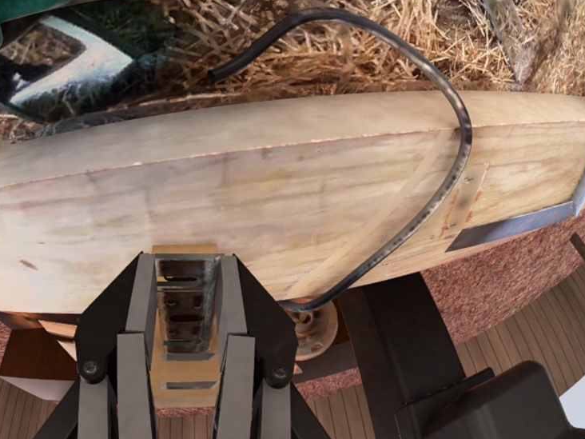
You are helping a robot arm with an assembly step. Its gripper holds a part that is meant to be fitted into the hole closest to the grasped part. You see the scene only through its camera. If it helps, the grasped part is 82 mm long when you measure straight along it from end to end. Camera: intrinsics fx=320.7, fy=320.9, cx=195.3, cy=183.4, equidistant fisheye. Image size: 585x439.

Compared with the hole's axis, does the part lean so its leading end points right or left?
left
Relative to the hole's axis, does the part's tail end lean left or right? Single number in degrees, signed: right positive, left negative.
3
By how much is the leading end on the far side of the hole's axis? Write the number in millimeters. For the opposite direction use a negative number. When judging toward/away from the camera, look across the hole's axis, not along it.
3
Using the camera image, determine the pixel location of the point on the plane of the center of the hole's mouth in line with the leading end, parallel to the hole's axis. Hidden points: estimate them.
x=187, y=352
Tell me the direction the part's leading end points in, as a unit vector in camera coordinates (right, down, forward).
[-0.03, 0.83, 0.56]
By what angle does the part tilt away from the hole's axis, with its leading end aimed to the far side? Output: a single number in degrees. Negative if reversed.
-3
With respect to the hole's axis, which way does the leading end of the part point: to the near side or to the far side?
near side
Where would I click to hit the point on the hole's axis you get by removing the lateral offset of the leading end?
x=191, y=356
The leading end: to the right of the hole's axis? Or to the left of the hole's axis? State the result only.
left
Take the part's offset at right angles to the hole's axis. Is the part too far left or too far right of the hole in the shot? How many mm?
Left, 2 mm
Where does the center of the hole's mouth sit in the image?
x=191, y=357
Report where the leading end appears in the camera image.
x=187, y=351
